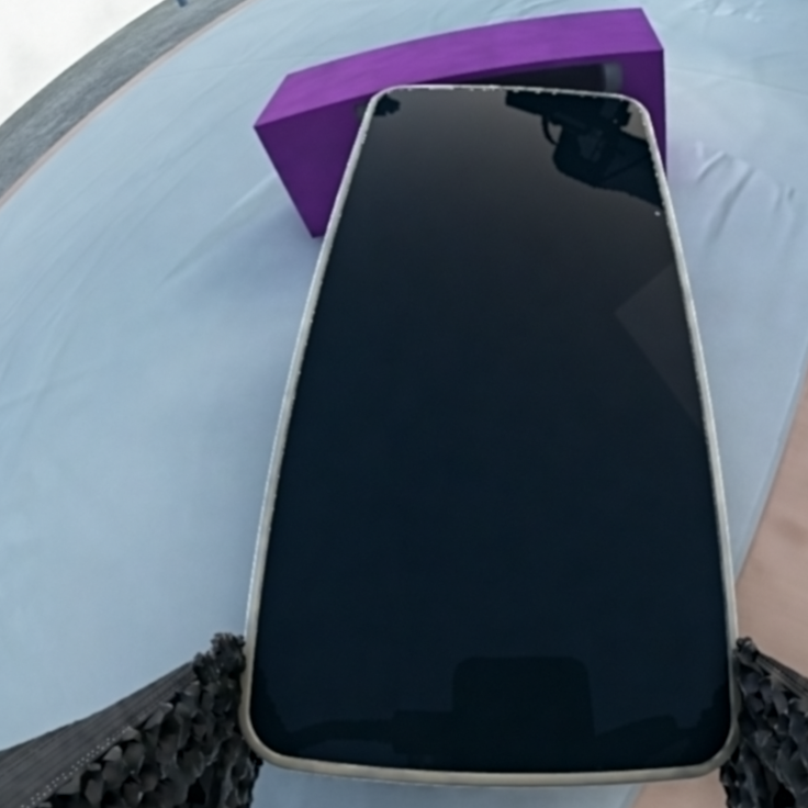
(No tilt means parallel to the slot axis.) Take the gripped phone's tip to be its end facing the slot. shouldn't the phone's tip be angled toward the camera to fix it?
no
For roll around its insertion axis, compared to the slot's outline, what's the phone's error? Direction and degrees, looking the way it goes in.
Clockwise 13°
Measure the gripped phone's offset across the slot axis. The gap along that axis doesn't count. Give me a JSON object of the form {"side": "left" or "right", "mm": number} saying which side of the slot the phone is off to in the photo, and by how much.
{"side": "right", "mm": 7}
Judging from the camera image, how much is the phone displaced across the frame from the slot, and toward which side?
7 mm toward the right
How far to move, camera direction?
10 mm away from the camera.
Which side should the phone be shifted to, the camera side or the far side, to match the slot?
The far side, 10 mm.
